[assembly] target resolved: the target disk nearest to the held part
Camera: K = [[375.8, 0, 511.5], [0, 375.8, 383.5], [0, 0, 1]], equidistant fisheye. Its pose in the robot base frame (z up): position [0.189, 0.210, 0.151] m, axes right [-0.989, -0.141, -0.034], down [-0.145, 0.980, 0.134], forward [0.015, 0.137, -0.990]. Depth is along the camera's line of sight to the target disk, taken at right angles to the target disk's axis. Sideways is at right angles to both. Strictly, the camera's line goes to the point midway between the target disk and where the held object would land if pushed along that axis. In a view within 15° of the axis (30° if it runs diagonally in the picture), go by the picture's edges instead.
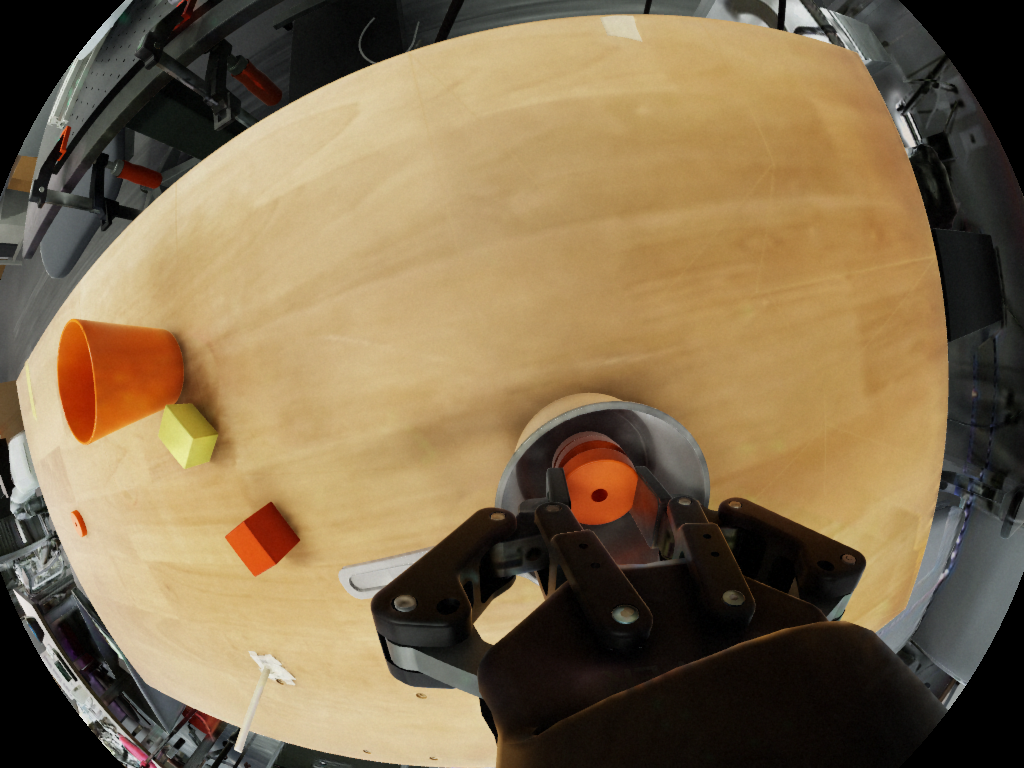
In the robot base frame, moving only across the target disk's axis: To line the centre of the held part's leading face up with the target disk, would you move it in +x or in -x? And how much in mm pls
-x, 0.1 mm
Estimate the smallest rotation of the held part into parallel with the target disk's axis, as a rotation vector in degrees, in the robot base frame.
[13, 2, 0]
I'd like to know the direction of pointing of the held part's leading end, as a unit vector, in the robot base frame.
[0.04, -0.23, -0.97]
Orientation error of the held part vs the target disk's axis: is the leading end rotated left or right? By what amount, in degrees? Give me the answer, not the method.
Right, 6 degrees
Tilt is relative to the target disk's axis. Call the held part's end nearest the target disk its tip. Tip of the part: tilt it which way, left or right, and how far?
6° to the left
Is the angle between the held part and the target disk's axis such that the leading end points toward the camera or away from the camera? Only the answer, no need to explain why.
Toward
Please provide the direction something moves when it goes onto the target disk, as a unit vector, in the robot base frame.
[0.00, 0.00, -1.00]
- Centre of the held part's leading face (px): [596, 481]
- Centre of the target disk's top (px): [595, 478]
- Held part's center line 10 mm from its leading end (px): [600, 495]
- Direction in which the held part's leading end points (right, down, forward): [0.03, -0.36, 0.93]
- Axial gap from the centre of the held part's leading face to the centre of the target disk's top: 4.7 mm
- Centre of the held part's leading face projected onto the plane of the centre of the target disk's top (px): [594, 477]
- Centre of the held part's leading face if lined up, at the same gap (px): [596, 481]
